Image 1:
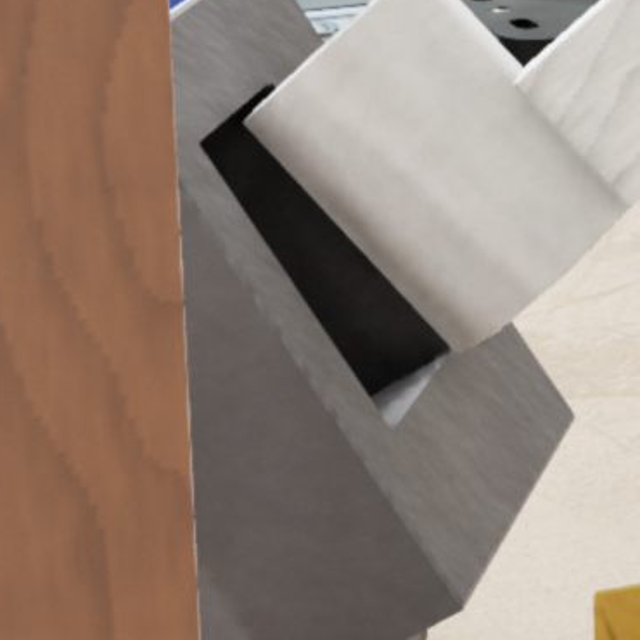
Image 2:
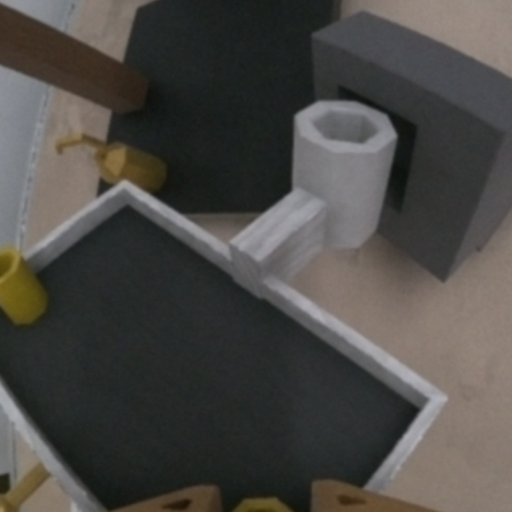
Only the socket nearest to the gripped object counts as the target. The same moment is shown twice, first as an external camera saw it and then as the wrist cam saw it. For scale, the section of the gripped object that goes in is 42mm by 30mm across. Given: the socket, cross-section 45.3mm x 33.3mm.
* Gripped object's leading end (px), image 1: [357, 227]
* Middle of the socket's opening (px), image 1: [329, 250]
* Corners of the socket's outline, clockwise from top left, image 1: [198, 142], [270, 81], [451, 349], [392, 430]
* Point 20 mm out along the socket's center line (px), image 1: [449, 177]
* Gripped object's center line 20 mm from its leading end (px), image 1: [466, 131]
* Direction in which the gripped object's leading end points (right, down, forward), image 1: [-0.68, 0.65, 0.35]
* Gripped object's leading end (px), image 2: [363, 157]
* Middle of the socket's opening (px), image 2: [372, 151]
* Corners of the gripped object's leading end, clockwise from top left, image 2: [351, 99], [391, 116], [372, 208], [339, 191]
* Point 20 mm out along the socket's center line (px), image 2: [335, 179]
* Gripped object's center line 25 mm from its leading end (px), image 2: [321, 189]
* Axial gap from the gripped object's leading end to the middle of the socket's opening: 5.2 mm
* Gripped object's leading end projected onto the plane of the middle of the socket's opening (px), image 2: [372, 150]
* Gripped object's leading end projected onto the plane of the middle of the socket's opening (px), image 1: [326, 246]

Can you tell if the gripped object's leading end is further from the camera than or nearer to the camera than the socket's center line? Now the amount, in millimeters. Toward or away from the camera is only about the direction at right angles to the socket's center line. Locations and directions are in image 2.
Nearer, 0.5 mm

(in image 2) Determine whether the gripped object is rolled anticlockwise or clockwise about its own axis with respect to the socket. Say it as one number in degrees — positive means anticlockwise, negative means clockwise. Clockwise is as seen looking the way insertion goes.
1

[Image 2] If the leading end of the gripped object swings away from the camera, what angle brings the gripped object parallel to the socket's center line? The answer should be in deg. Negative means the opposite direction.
-11

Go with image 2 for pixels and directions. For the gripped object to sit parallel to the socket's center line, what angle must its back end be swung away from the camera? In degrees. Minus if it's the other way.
11

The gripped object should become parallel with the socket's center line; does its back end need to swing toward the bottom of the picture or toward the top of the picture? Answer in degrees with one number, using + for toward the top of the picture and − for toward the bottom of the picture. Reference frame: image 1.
-10

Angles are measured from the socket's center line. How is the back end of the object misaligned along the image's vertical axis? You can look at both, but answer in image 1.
Tilted up

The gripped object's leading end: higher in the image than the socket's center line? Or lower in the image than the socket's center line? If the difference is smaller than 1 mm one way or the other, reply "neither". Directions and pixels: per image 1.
neither

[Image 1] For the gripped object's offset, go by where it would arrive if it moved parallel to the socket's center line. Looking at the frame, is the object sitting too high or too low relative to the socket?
Too high
